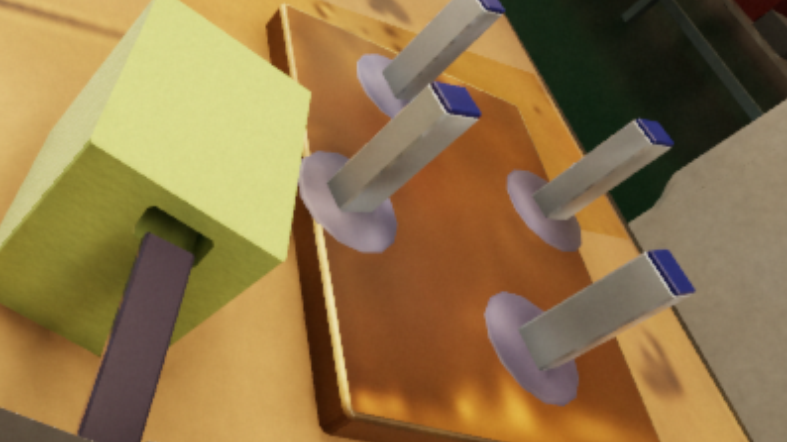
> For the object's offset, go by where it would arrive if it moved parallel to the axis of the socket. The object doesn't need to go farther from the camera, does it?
Yes, it does.
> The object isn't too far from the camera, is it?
No, it isn't.
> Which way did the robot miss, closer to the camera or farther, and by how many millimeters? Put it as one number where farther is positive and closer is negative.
-2.4 mm
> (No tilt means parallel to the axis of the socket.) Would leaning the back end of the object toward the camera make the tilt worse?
No
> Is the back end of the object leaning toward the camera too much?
No
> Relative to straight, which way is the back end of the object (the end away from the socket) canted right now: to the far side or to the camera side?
Far side
